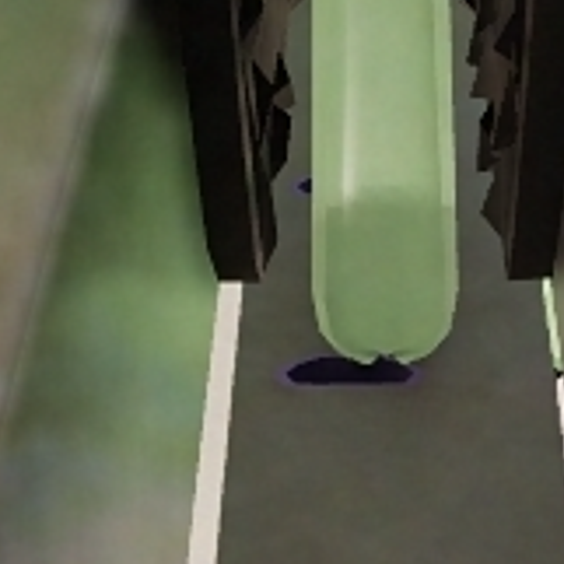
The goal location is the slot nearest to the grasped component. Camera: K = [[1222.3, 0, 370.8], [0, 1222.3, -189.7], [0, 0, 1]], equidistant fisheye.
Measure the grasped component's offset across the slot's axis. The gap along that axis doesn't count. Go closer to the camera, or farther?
Farther.
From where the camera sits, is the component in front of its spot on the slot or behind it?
in front
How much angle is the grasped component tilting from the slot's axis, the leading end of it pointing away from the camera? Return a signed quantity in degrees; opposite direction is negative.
1
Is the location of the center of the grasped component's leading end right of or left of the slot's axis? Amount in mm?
4.3 mm right
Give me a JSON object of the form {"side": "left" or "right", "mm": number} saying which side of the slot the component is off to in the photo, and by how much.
{"side": "right", "mm": 4.3}
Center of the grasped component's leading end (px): (385, 356)
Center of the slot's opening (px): (349, 370)
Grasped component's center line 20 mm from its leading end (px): (384, 242)
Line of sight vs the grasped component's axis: 36 degrees
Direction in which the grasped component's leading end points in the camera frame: [0.01, 0.88, 0.47]
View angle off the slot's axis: 37 degrees
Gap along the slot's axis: 16.2 mm
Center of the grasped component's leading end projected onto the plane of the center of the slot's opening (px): (386, 433)
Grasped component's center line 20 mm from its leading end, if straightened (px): (383, 239)
